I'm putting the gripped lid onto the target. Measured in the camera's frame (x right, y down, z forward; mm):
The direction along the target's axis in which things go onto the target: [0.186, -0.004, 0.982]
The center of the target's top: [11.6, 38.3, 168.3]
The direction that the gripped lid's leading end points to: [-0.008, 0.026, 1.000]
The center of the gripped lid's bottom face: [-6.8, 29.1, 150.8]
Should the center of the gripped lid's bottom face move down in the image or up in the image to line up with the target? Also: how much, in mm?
9 mm down
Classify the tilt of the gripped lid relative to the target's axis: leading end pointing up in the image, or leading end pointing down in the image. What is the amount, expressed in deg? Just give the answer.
1.7° down
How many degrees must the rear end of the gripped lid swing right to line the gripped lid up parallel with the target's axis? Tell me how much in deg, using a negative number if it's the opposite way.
-11.2
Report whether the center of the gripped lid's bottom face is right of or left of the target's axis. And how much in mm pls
15 mm left
